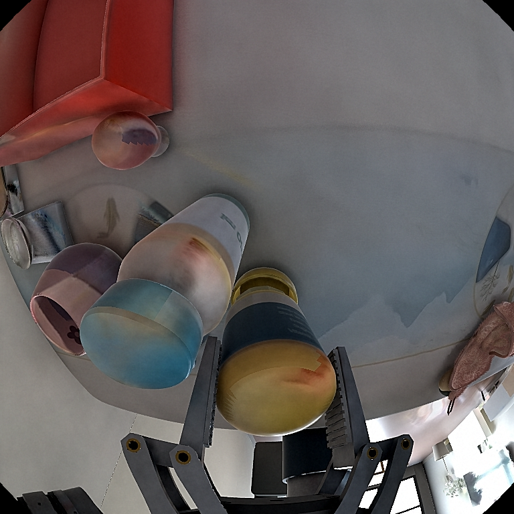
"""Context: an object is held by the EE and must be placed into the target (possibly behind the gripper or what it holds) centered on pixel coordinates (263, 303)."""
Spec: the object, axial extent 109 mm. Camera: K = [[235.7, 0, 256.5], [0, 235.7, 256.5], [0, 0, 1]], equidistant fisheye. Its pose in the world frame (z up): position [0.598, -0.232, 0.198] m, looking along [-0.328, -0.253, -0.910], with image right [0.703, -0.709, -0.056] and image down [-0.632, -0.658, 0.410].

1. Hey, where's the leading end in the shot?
(262, 314)
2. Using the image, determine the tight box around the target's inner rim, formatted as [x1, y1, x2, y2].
[233, 277, 294, 326]
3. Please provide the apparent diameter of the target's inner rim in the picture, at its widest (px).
61 px
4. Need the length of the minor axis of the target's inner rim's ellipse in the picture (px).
49 px
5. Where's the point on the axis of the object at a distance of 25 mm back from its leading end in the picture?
(264, 328)
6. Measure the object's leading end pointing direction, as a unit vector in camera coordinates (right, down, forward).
[-0.05, -0.20, 0.98]
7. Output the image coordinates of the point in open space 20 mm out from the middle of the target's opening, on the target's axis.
(263, 317)
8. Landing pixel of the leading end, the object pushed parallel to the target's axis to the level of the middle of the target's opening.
(262, 305)
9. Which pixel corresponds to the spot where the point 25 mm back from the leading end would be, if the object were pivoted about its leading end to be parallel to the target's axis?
(261, 334)
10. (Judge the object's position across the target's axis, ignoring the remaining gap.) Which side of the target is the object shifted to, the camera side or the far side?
The far side, 2 mm.
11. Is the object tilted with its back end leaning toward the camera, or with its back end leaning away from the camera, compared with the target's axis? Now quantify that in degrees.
Toward, 12.7 deg
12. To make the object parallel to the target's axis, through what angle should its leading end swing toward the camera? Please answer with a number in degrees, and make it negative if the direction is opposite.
12.7
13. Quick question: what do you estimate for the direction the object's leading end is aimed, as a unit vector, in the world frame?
[-0.23, -0.08, -0.97]
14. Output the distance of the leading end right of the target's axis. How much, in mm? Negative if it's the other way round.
-1
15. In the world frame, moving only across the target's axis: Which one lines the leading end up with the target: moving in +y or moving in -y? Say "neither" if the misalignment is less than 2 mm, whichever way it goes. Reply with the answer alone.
neither
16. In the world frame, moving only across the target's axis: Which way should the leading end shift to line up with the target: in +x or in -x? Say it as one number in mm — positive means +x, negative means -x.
2
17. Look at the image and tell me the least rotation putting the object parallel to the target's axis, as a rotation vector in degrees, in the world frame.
[4, -13, 0]
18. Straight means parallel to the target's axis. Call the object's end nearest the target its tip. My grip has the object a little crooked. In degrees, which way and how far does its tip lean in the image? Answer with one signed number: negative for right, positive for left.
5.7°
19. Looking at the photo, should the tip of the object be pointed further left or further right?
It should be pointed further right.
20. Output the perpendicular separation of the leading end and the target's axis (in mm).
3 mm
